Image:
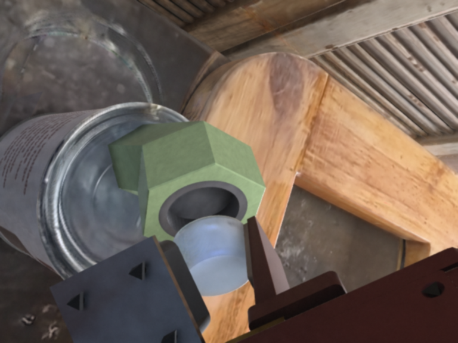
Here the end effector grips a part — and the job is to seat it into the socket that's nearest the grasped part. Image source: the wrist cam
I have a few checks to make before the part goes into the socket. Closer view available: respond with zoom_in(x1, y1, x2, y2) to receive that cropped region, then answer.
zoom_in(120, 90, 320, 290)
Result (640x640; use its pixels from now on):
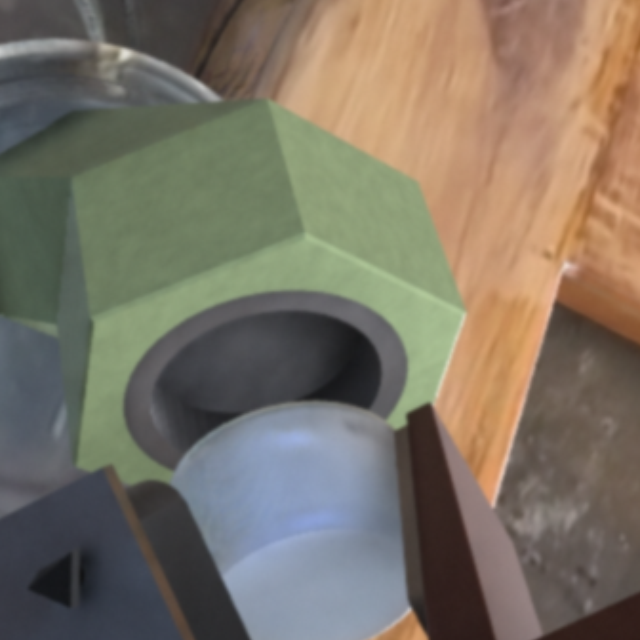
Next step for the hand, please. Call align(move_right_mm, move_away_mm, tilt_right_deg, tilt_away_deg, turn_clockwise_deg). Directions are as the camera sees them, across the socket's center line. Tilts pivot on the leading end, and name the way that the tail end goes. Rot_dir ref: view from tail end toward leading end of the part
align(0.0, 5.4, 0, 1, 0)
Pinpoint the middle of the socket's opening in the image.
[267, 392]
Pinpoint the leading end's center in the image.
[288, 482]
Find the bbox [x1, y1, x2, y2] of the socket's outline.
[151, 310, 382, 467]
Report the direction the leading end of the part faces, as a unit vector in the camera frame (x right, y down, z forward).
[-0.21, -0.68, 0.70]
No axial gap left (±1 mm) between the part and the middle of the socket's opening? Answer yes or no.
No
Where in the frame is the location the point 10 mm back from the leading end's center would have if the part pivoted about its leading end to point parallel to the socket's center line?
[303, 546]
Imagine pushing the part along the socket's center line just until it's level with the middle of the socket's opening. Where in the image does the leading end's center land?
[262, 367]
